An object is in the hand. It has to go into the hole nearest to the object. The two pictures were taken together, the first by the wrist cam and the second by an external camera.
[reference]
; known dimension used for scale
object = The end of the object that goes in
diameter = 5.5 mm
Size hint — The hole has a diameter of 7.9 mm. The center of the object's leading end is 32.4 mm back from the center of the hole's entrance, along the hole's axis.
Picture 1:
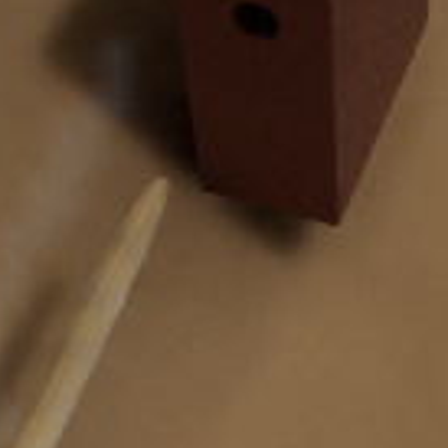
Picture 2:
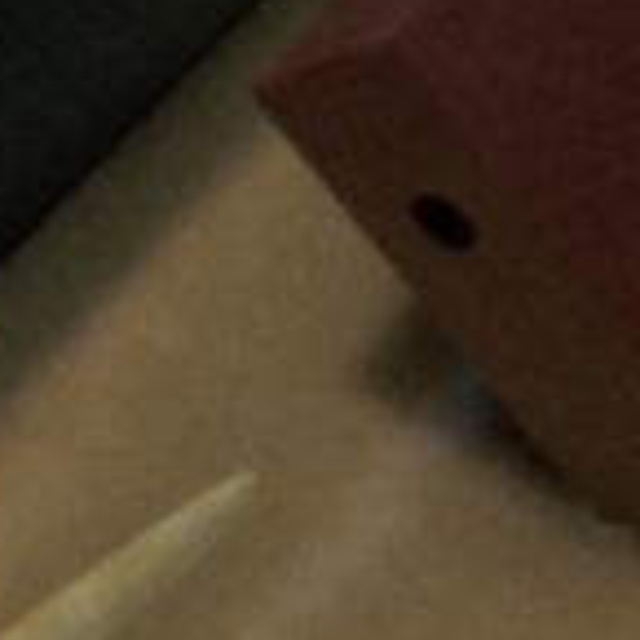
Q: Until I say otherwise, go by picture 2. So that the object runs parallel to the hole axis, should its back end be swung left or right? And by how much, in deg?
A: right, 11°

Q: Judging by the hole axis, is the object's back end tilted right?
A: no

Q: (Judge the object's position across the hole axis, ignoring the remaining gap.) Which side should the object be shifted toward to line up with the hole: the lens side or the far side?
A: the lens side

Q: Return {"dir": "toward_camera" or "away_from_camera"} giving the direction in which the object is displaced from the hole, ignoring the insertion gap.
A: {"dir": "away_from_camera"}

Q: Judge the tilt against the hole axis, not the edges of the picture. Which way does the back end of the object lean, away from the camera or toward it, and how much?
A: Toward the camera, 12 degrees.

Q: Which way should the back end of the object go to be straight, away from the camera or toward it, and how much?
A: Away from the camera, 12 degrees.
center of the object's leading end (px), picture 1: [162, 181]
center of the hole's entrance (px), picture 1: [256, 20]
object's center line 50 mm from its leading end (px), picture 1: [48, 407]
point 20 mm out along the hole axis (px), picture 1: [209, 113]
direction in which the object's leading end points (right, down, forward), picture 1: [0.32, -0.63, 0.70]
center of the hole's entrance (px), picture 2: [442, 222]
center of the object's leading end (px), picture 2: [256, 479]
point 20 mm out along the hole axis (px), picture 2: [331, 364]
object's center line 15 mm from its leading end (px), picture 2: [141, 569]
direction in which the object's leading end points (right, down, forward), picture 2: [0.67, -0.37, 0.64]
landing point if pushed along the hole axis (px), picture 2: [441, 245]
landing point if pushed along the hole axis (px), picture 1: [239, 28]
